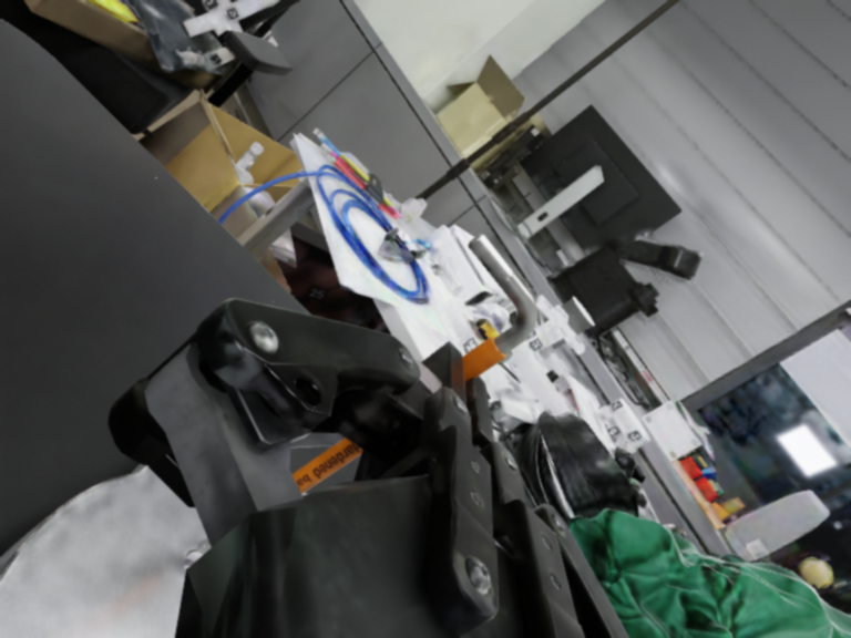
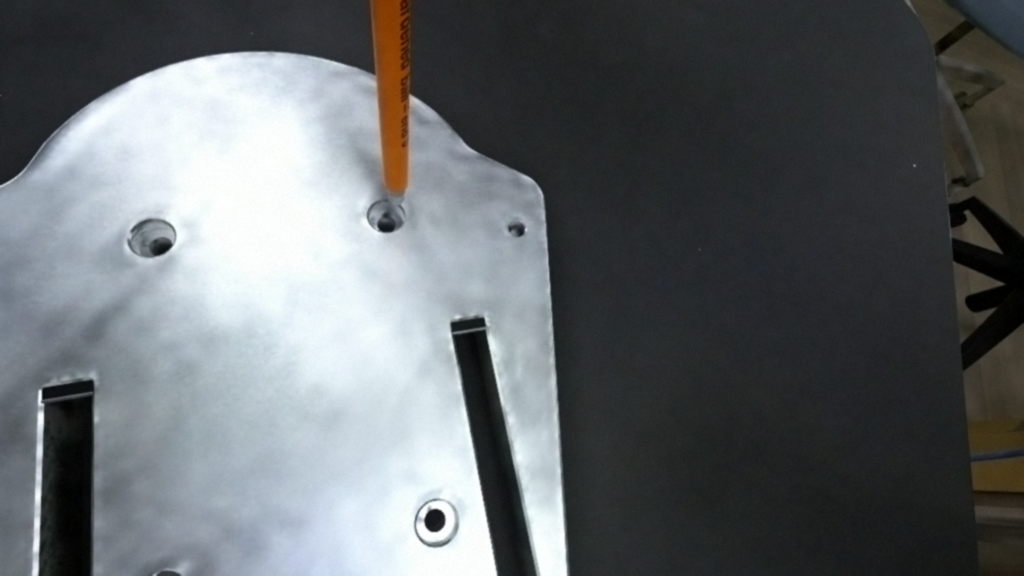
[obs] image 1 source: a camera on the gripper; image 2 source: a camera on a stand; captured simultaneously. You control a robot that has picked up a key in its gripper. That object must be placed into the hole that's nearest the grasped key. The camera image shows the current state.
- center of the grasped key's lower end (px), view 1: [201, 548]
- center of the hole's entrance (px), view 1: [198, 566]
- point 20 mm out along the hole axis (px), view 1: [234, 541]
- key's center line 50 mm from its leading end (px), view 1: [291, 487]
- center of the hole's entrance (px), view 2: [386, 216]
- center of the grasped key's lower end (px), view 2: [396, 200]
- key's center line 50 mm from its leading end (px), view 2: [393, 99]
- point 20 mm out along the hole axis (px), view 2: [386, 186]
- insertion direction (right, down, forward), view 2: [-0.23, 0.33, 0.92]
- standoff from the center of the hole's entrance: 5 mm
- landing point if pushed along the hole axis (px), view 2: [396, 208]
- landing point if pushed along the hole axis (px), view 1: [192, 555]
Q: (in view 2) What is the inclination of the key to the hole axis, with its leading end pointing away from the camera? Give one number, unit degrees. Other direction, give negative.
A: -1
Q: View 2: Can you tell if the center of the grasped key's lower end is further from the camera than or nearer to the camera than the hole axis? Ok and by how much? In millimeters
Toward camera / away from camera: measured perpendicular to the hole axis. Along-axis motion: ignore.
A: further, 3 mm
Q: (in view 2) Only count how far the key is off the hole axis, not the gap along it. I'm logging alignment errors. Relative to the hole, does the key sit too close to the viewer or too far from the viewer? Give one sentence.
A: It sits too far from the viewer.
